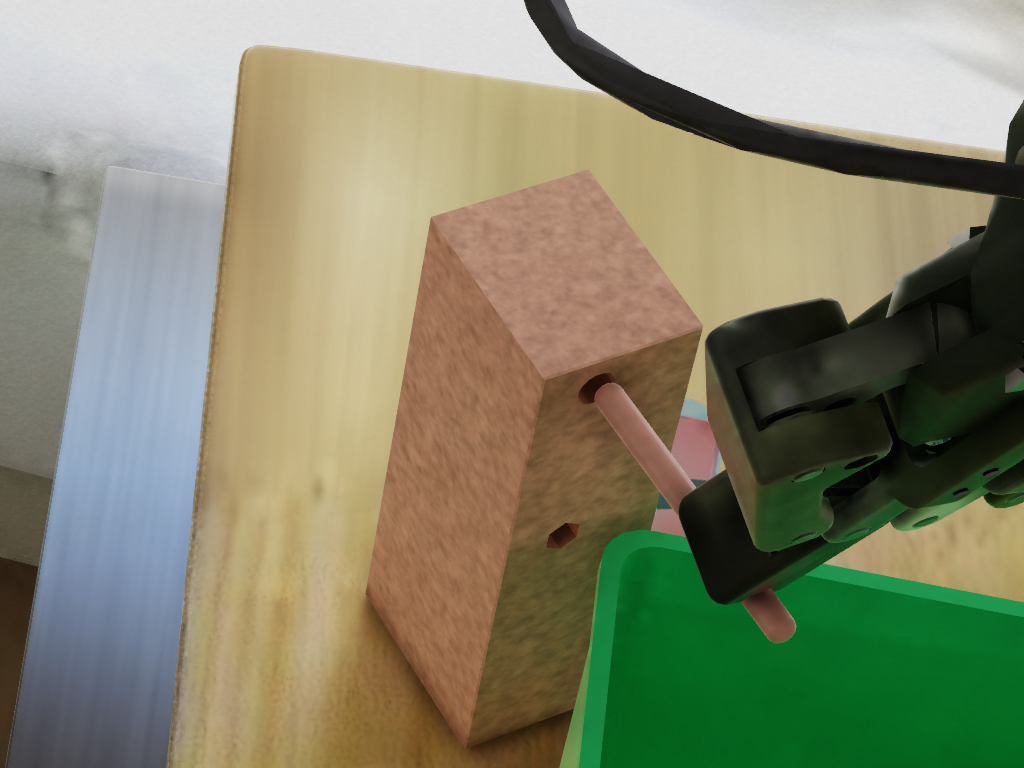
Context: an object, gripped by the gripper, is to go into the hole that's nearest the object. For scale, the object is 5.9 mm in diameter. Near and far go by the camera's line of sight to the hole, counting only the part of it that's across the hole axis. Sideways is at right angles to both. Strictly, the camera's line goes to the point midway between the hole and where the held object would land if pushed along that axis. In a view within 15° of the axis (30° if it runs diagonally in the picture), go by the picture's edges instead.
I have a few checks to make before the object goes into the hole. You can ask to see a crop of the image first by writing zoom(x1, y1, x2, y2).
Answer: zoom(510, 340, 730, 560)
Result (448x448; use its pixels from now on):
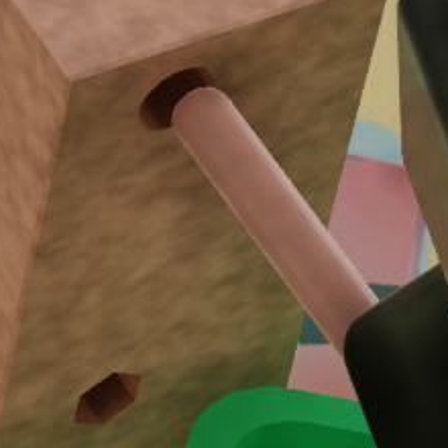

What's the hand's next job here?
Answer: Shift the object 1.0 mm left and 2.4 mm to the far side. Then guide it straight in.

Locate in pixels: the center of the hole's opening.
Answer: [176, 98]

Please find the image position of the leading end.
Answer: [191, 101]

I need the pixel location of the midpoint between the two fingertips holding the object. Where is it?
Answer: [434, 423]

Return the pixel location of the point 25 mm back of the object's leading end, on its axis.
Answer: [328, 286]

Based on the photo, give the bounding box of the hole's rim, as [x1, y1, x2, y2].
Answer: [139, 67, 214, 129]

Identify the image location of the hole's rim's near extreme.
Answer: [163, 79]

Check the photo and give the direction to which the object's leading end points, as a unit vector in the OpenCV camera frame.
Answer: [-0.50, -0.69, 0.52]

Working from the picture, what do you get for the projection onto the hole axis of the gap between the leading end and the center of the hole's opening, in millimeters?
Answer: 2.6 mm

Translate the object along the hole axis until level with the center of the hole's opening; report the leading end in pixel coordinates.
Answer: [177, 81]

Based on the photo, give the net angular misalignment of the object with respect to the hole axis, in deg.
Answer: 1.3°
